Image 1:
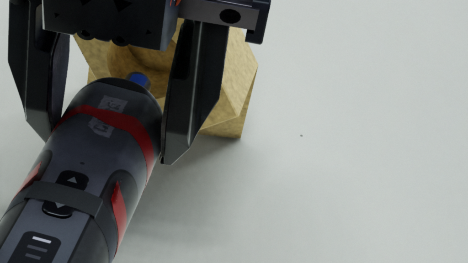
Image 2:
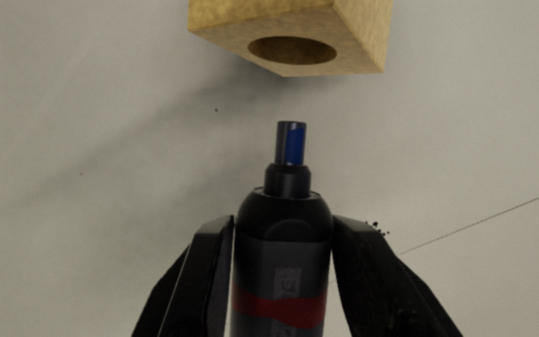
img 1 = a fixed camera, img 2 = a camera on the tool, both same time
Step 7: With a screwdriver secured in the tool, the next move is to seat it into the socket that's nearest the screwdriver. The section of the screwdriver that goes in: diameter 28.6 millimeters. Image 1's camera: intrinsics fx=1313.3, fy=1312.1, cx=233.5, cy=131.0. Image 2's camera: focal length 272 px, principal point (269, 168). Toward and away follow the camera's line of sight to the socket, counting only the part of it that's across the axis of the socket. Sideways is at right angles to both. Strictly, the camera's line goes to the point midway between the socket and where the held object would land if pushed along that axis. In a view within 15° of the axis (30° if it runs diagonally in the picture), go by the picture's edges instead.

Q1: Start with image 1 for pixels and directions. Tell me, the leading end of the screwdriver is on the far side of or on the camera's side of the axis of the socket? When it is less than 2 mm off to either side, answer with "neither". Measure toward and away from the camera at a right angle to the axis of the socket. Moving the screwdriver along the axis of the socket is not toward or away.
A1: Camera's side

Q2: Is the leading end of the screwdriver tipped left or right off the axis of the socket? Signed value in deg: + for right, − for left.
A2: -0.8

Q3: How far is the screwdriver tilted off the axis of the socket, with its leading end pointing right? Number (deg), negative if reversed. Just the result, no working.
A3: -0.8

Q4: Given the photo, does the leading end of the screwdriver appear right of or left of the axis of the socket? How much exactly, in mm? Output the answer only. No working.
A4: Right, 1.1 mm

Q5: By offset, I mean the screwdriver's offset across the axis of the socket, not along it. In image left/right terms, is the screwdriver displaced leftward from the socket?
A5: No

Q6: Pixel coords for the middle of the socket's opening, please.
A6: (145, 63)

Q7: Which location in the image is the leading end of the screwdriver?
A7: (137, 84)

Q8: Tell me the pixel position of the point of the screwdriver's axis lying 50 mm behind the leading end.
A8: (104, 147)

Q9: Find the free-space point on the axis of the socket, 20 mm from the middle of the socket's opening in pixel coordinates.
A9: (133, 85)

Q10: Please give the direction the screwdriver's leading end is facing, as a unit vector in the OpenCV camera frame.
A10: [0.15, -0.45, 0.88]

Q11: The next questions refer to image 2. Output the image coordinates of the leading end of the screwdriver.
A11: (292, 122)

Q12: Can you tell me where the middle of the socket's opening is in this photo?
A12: (291, 52)

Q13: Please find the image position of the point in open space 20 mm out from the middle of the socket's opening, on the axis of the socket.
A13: (286, 111)

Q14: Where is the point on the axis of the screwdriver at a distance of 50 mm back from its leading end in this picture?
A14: (280, 260)

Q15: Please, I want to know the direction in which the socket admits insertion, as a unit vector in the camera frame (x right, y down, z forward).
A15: [0.09, -0.99, -0.12]

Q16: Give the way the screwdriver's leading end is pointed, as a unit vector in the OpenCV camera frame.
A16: [0.07, -0.99, -0.12]

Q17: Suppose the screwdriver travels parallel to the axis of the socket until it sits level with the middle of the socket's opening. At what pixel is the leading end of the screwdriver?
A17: (299, 50)

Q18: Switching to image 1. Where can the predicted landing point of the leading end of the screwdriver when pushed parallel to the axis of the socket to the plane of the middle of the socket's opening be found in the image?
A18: (151, 58)

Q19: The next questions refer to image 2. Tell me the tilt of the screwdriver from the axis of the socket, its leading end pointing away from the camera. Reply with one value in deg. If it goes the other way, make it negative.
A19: 0.1

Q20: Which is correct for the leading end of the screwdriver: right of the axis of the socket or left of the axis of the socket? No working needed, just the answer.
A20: Right

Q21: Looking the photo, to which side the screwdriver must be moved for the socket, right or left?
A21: Left
